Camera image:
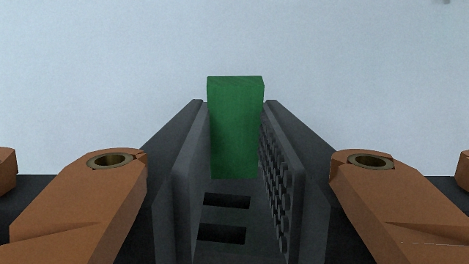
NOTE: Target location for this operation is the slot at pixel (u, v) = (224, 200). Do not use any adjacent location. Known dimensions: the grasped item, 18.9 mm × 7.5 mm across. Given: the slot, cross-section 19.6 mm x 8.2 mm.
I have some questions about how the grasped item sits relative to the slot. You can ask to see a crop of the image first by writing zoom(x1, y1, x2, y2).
zoom(130, 24, 370, 264)
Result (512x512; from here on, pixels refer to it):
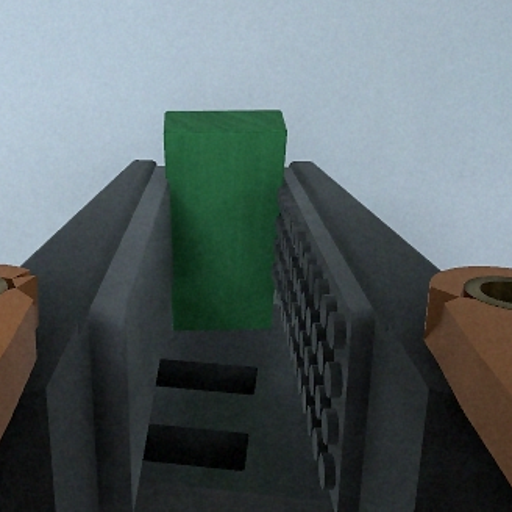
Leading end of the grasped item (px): (221, 317)
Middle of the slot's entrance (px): (202, 376)
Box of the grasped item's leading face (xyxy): [172, 303, 271, 332]
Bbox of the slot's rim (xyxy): [145, 358, 257, 395]
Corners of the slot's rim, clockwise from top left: (155, 358), (257, 367), (254, 395), (145, 385)
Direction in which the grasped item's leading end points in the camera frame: [-0.01, 0.81, 0.59]
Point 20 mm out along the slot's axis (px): (202, 279)

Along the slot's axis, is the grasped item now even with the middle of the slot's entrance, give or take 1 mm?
No
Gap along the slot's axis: 5 mm
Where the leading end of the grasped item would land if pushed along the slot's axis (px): (220, 341)
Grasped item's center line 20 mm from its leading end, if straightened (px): (222, 223)

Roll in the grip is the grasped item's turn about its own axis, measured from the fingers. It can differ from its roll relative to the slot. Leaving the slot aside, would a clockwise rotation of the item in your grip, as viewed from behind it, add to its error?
No

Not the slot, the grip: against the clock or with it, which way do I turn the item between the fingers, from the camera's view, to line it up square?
with

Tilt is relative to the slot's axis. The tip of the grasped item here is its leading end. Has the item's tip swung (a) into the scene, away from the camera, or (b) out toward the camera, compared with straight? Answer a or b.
a

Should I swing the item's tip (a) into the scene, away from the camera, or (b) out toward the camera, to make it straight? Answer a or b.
b

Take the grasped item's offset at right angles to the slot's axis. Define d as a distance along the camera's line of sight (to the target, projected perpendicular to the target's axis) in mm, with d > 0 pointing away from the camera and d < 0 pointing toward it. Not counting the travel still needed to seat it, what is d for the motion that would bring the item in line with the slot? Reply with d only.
-11

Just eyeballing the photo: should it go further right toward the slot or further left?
It should go further left.

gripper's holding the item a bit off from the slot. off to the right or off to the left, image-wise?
to the right

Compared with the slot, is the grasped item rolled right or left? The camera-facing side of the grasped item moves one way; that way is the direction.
Right

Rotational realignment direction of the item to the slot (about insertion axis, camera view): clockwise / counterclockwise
clockwise
